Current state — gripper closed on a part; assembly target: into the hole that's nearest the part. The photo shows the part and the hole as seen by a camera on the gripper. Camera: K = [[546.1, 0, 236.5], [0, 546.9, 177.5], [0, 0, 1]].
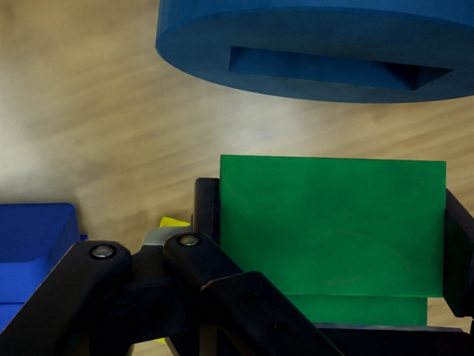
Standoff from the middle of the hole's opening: 30 mm
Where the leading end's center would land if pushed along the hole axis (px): [332, 63]
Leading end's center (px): [323, 161]
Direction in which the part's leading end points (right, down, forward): [0.03, -1.00, 0.03]
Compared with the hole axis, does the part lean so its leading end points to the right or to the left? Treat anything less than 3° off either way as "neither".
Left
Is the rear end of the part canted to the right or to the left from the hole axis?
Right
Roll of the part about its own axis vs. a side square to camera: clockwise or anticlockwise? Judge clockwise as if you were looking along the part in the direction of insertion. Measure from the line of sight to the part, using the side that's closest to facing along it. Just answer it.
Clockwise
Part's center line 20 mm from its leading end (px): [322, 227]
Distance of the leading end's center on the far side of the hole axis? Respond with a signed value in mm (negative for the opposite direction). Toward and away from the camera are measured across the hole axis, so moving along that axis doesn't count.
-9
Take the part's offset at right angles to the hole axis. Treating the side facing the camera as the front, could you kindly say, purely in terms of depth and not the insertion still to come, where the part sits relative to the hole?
In front of it
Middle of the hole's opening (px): [331, 70]
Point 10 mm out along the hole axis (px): [328, 101]
